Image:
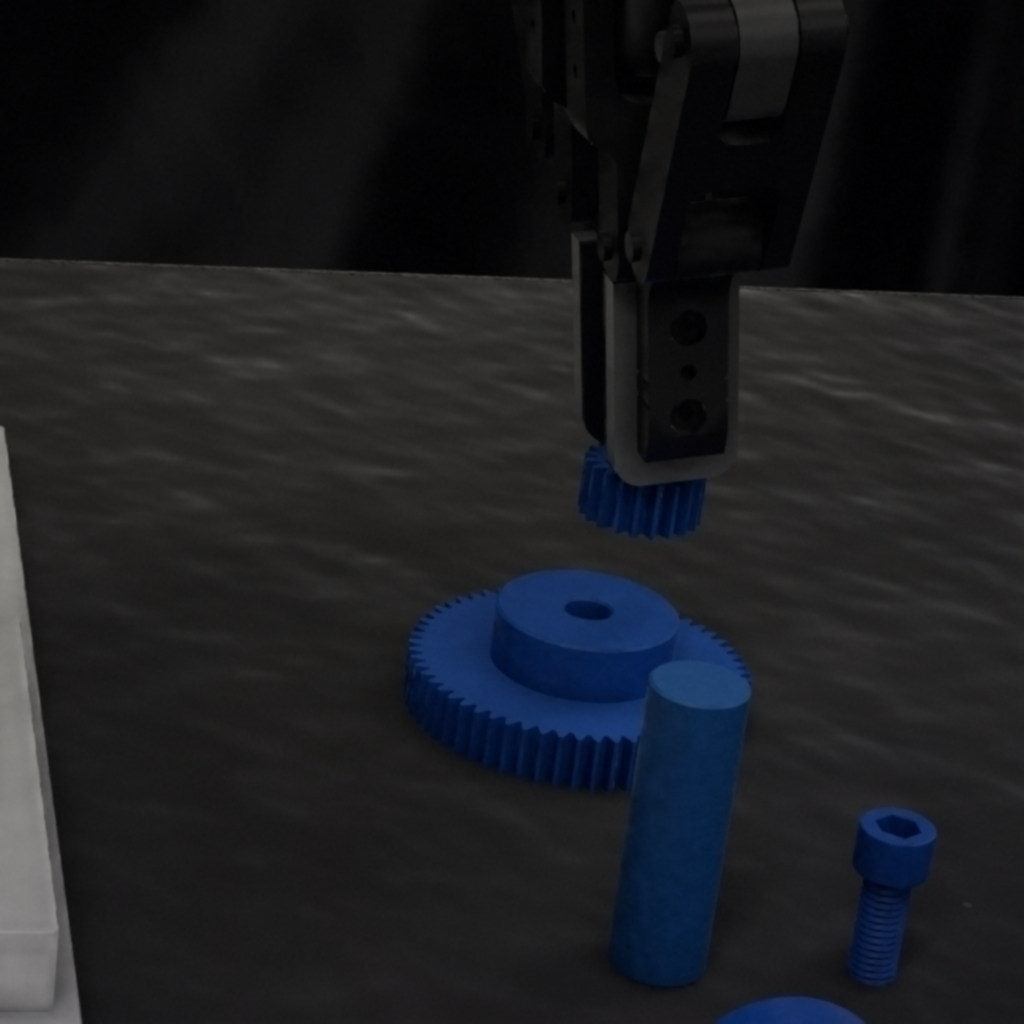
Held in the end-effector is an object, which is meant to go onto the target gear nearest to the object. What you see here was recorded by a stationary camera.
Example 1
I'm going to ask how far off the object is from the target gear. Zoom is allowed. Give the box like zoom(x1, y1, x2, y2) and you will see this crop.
zoom(350, 380, 800, 830)
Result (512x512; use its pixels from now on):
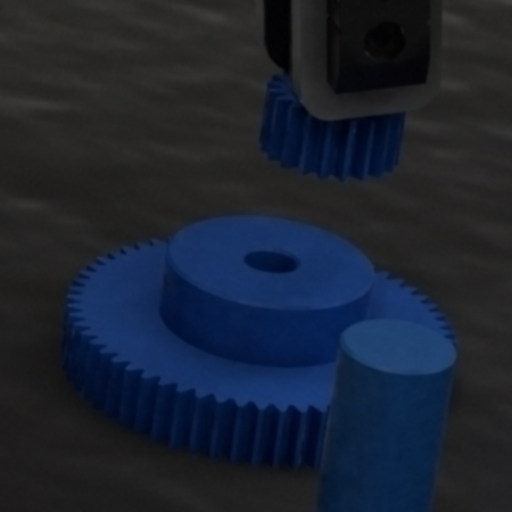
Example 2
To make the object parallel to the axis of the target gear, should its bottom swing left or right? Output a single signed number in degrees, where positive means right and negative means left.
0
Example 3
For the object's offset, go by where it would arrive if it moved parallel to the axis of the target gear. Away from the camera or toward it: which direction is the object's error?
Away from the camera.
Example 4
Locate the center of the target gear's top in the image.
[271, 259]
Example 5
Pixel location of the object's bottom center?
[328, 153]
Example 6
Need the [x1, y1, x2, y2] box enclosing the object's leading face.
[259, 125, 397, 181]
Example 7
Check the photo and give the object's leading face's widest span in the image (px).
140
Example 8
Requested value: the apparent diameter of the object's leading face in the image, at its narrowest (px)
53
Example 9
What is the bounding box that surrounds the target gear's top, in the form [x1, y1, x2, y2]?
[166, 215, 375, 306]
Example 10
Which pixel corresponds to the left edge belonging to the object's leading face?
[258, 143]
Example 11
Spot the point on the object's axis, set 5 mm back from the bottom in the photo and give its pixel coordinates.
[332, 123]
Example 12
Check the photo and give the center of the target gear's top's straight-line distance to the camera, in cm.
60.0 cm
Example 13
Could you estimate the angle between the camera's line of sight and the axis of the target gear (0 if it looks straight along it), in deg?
65
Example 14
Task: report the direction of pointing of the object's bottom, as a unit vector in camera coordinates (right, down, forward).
[-0.12, 0.92, 0.38]
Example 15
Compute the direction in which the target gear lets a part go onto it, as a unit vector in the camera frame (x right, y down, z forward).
[-0.12, 0.91, 0.40]
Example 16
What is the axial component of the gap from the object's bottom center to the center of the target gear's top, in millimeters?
16.9
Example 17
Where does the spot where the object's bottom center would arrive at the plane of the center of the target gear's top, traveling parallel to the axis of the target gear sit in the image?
[313, 251]
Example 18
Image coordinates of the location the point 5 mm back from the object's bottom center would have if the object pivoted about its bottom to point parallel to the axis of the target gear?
[332, 123]
